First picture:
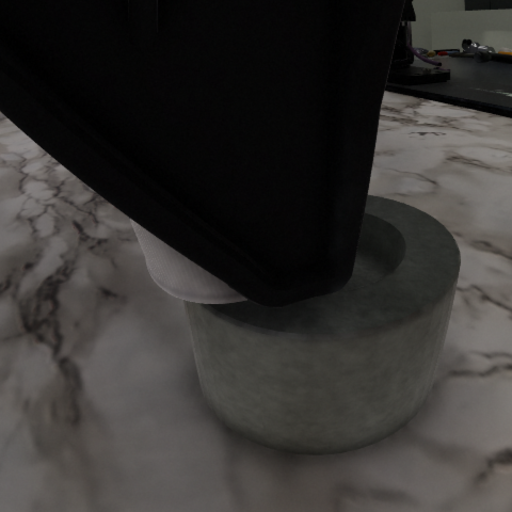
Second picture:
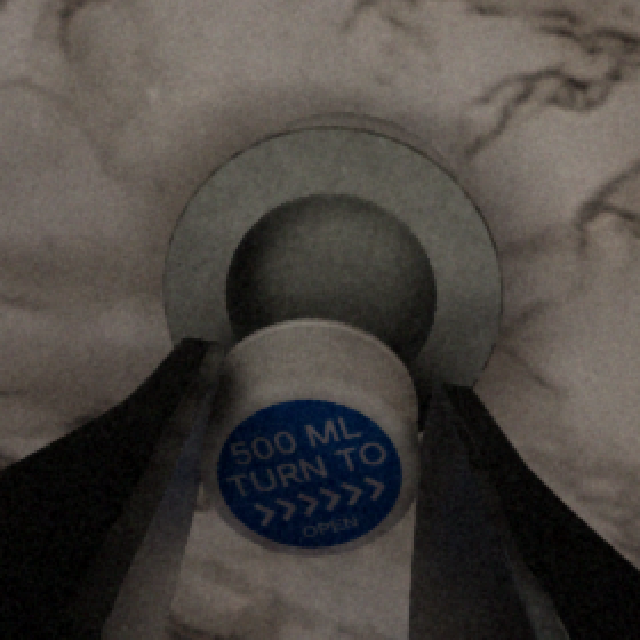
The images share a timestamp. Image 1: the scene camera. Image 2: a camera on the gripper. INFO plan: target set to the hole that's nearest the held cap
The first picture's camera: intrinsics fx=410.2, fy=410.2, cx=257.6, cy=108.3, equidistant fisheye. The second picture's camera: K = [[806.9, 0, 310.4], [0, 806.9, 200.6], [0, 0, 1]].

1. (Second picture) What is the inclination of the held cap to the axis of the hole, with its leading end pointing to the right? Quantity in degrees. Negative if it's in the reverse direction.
-6
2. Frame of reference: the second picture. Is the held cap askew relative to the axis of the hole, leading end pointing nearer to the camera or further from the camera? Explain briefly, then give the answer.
Leading end at [312, 408]
10 mm back along its center line: [310, 452]
If it were straight, that would be at [306, 438]
The difference has a component of 12.7 px further from the camera
At about 6.73 px/mm, that's 12.7 / 6.73 = 1.9 mm
Its tail end leans asin(1.9 / 10) = 11° that way, so its leading end points nearer to the camera
Final answer: Nearer
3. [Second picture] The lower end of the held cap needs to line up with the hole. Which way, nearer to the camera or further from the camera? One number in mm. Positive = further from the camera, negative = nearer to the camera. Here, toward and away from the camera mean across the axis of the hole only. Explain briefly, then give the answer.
The second picture: leading end at [312, 408], hole at [329, 297]
The first picture: leading end at [236, 238], hole at [319, 242]
Let g be the gap along the axis, d the offset away from the second picture's camera, and s the offset to the right in the second picture
s ≈ 0.9 mm
In the second picture it looks 16.6 mm out along the axis: 0.3 g + 0.96 d - 0.01 s = 16.6
In the first picture it looks 0.7 mm out along the axis: 0.87 g - 0.21 d - 0.44 s = 0.7
Solving: g = 5.1 mm, d = 15.7 mm
Final answer: -15.7
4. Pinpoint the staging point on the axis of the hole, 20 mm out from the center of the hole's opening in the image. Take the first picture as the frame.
[318, 139]
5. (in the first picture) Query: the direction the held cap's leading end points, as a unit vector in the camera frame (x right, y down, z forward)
[0.21, 0.93, 0.32]
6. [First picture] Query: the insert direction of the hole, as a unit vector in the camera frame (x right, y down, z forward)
[0.06, 0.98, 0.18]
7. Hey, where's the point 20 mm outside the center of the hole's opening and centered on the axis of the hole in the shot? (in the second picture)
[319, 343]
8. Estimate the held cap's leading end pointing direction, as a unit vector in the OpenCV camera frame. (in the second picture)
[0.03, -0.37, 0.93]
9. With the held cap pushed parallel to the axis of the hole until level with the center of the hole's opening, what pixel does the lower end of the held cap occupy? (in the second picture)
[315, 394]
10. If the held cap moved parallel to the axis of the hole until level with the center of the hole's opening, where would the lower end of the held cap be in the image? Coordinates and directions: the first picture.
[238, 263]
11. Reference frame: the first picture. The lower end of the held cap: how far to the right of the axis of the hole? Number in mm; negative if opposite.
-14.6
